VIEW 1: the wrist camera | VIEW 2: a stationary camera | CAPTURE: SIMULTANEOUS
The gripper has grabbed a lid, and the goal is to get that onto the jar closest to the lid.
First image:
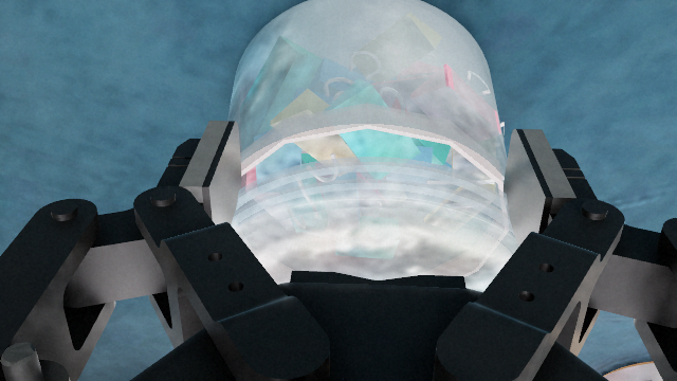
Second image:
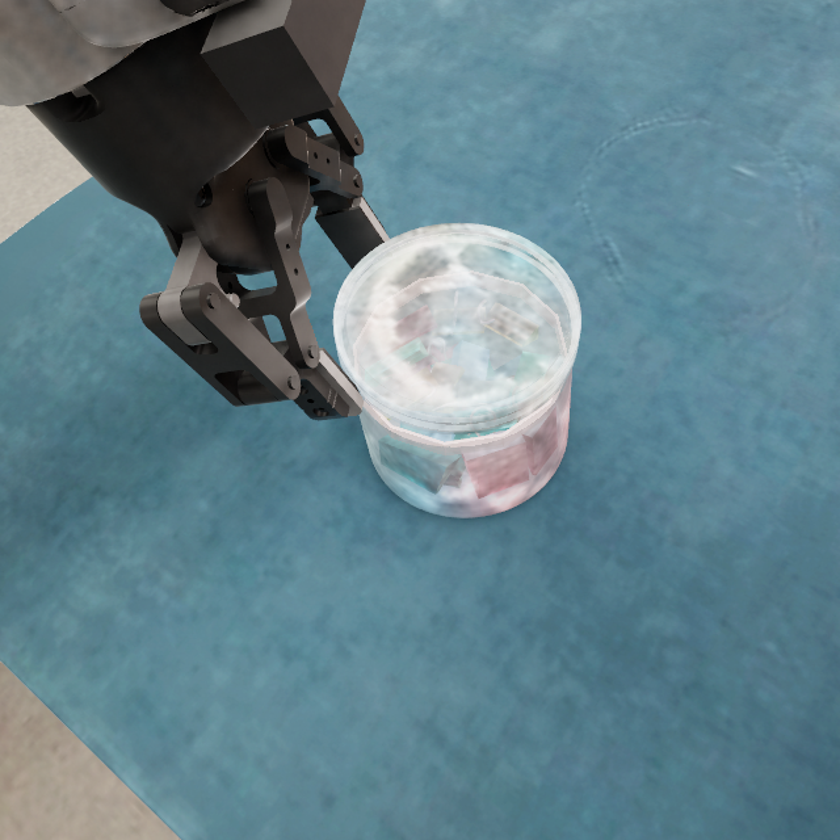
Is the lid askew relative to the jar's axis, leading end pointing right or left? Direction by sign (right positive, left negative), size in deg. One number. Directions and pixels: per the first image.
1
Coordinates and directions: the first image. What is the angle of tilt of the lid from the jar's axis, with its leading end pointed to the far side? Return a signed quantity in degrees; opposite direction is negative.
-3
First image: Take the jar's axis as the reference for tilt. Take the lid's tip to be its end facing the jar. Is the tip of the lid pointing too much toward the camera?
Yes
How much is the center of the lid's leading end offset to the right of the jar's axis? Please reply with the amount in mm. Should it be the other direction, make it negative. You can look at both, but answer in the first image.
1
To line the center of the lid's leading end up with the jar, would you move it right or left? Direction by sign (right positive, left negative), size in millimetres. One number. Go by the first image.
-1
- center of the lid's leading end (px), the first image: [368, 260]
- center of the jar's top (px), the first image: [363, 229]
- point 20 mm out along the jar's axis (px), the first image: [364, 282]
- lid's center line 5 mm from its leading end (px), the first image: [368, 274]
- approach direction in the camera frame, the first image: [0.01, -0.76, 0.65]
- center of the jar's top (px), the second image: [459, 352]
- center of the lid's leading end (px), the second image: [456, 331]
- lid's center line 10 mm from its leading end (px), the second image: [456, 316]
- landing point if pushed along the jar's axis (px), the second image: [458, 349]
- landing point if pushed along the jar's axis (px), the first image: [368, 228]
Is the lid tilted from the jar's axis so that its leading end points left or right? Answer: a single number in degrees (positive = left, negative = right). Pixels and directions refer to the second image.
3
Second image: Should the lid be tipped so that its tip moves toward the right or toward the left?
Its tip should move toward the right.
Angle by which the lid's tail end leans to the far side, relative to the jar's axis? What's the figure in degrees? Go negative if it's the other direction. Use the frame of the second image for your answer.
-1
